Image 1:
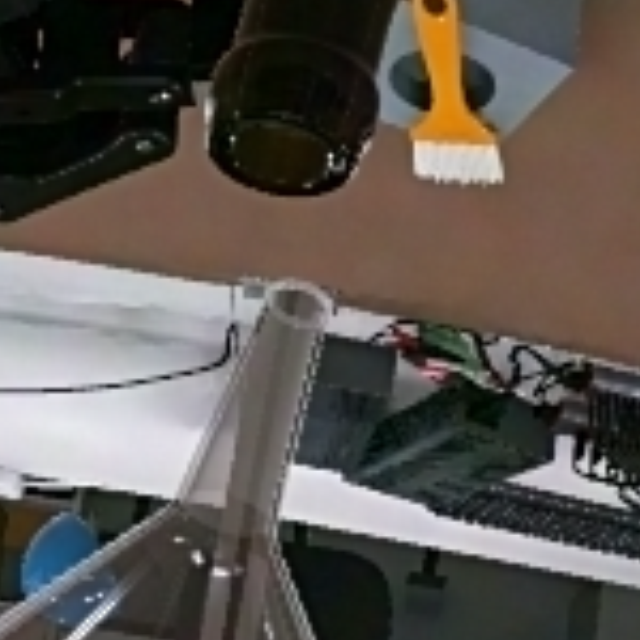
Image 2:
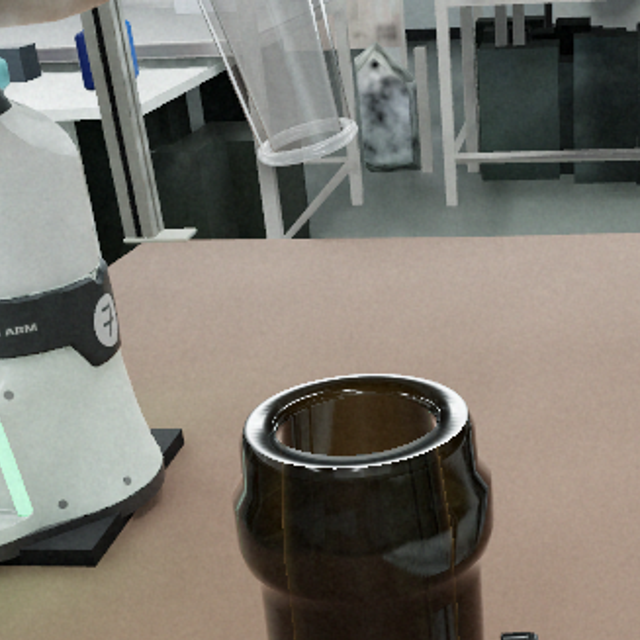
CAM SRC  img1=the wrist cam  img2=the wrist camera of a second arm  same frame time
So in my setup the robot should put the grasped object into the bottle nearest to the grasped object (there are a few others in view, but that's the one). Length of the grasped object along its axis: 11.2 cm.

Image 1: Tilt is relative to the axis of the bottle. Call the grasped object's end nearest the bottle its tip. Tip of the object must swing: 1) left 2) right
1

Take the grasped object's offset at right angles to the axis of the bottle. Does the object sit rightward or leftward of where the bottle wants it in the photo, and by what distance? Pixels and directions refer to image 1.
Rightward, 9.3 mm

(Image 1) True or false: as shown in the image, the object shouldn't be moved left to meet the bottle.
False

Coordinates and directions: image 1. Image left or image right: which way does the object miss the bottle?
Image right

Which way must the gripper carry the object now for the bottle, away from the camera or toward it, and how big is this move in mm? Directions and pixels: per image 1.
Away from the camera, 5.0 mm.

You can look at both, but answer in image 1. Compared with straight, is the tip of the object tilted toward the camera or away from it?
The tip is tilted 10° away from the camera.
